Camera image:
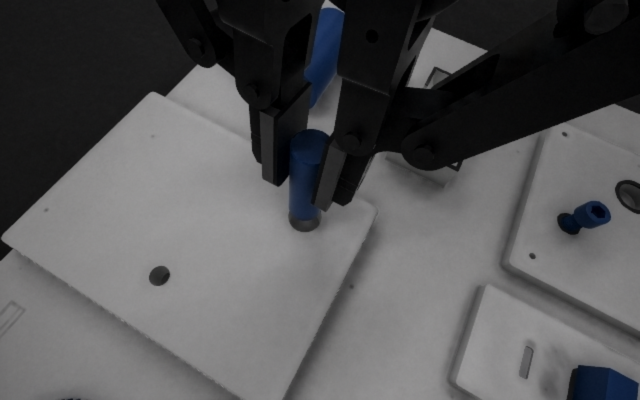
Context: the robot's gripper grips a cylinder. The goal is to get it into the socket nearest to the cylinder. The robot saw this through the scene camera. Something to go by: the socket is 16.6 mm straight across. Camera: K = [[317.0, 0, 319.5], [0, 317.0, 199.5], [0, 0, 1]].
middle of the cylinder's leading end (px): [304, 206]
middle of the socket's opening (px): [304, 216]
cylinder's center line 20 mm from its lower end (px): [307, 186]
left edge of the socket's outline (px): [288, 215]
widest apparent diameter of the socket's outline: 33 px
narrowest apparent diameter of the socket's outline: 31 px
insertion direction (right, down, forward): [-0.06, 0.40, 0.91]
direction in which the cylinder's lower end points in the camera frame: [-0.10, 0.44, 0.89]
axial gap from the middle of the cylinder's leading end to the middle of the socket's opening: 7.9 mm
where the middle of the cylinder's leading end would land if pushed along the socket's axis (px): [304, 212]
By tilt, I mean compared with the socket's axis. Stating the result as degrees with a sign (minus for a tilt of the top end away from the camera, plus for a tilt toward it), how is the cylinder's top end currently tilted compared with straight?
-3°
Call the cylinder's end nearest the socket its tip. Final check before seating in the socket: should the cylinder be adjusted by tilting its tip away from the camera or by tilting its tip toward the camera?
It should be adjusted by tilting its tip 3° away from the camera.
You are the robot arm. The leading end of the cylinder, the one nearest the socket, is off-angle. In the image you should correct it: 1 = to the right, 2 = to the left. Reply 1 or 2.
1
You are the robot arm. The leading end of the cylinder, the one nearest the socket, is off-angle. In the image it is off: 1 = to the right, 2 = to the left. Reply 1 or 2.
2
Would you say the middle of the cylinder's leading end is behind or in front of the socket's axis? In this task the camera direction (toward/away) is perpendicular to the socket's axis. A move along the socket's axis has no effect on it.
behind
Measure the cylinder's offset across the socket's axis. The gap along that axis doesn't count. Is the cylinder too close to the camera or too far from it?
Too far
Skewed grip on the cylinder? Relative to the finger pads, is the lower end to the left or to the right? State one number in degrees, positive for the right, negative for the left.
-1
